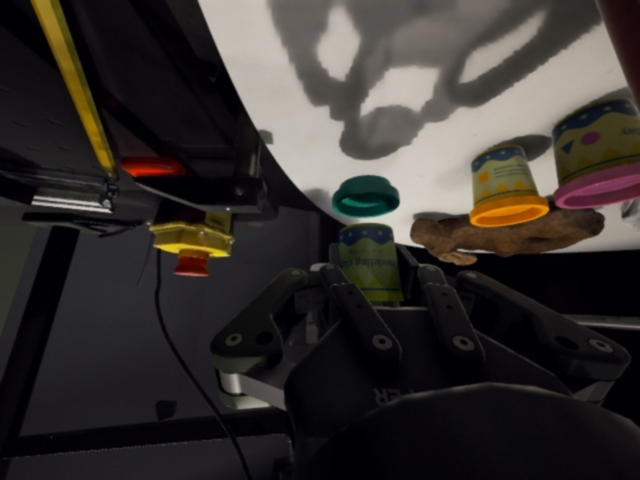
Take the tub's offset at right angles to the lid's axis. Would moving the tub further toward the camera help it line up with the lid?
No
